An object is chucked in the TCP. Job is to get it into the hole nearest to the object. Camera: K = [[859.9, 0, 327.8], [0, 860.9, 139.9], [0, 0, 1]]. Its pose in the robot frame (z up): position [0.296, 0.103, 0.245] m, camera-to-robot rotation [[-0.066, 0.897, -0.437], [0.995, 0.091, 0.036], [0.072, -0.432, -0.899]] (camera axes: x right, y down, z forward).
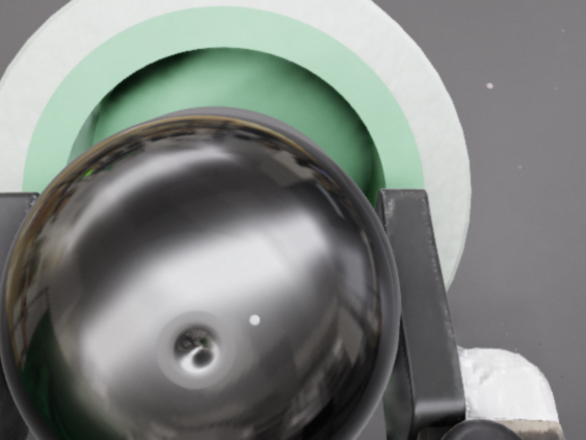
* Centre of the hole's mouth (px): (226, 207)
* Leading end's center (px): (215, 261)
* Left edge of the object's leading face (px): (59, 237)
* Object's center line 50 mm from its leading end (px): (198, 341)
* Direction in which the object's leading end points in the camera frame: [-0.09, -0.05, 0.99]
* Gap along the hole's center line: 7 mm
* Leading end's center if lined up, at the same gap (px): (224, 220)
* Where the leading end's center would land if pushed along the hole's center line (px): (218, 247)
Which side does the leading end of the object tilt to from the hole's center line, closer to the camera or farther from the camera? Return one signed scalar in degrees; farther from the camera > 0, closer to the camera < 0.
12
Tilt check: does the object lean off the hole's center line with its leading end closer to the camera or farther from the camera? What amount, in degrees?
Farther, 12 degrees
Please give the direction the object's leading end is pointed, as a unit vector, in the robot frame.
[-0.47, -0.06, -0.88]
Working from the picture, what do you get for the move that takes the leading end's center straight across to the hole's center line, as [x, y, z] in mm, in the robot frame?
[-5.8, 1.0, 4.9]
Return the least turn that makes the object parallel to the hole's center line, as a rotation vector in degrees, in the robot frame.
[0, 12, -1]
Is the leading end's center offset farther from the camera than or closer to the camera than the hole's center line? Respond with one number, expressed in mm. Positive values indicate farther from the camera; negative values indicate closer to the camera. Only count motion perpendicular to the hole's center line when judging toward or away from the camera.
8
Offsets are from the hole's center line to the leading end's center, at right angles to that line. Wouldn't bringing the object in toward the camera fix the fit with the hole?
Yes
